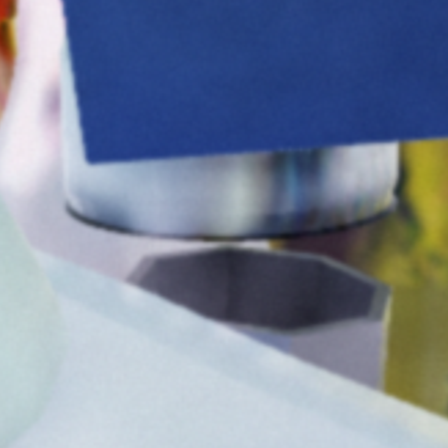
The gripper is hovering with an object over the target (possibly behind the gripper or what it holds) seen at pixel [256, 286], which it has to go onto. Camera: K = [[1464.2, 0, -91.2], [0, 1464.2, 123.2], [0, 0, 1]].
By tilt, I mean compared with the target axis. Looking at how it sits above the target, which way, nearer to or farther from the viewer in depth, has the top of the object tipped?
Away from the viewer
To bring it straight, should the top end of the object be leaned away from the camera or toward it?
Lean it 2 degrees toward the camera.
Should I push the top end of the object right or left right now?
Right
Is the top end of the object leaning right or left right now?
Left
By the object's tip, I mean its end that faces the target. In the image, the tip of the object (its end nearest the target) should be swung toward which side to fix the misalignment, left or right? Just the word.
left
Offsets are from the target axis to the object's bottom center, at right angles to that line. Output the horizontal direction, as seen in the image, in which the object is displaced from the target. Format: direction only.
left
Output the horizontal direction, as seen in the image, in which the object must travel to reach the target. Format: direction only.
right
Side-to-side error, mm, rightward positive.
-3 mm
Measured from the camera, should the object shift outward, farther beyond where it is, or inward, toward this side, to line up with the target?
Inward
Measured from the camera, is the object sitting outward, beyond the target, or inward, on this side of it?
Outward
